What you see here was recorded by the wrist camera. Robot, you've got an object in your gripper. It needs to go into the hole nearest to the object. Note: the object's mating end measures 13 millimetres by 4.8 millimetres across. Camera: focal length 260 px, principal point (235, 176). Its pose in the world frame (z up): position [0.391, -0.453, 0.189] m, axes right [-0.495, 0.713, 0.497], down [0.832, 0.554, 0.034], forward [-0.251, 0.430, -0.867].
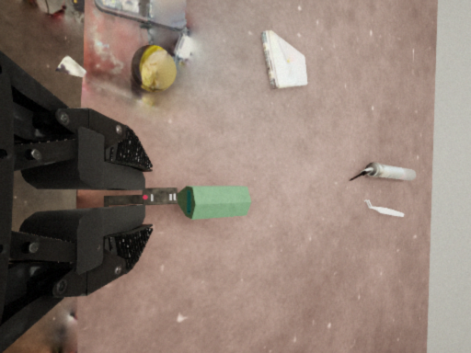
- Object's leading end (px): (177, 195)
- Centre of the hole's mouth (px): (188, 202)
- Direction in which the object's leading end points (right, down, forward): [0.93, 0.00, 0.38]
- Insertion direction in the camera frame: [0.87, 0.01, 0.50]
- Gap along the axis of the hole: 9.7 mm
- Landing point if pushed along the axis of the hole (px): (188, 195)
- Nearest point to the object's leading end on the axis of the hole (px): (177, 202)
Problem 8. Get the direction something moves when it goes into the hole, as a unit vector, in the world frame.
[-0.55, 0.84, 0.00]
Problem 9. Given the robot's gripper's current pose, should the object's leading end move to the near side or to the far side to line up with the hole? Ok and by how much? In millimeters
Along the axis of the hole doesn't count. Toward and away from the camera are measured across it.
Hard to tell from this view: somewhere between 1.0 mm to the near side and 9.0 mm to the far side. I'd look again from closer, or from another side.
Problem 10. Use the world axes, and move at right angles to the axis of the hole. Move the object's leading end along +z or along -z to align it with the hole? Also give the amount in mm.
Can't tell exactly from this view: somewhere between 3.0 mm -z and 6.0 mm +z. A closer look or another angle would help.
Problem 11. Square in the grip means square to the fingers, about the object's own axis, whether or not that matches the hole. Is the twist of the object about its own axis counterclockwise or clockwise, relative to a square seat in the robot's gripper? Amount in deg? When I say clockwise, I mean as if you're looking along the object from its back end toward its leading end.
Can't tell exactly from this view: probably between 4° clockwise and 25° counterclockwise. A closer look or another angle would help.
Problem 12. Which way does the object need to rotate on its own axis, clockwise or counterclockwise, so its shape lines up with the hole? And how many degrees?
Can't tell exactly from this view: probably between 23° clockwise and 6° counterclockwise. I'd look again from closer, or from another side.
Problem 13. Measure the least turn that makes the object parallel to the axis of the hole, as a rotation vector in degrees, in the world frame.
[-7, -4, -1]
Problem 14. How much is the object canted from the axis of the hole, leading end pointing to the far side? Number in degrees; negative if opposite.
-8
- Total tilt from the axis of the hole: 8°
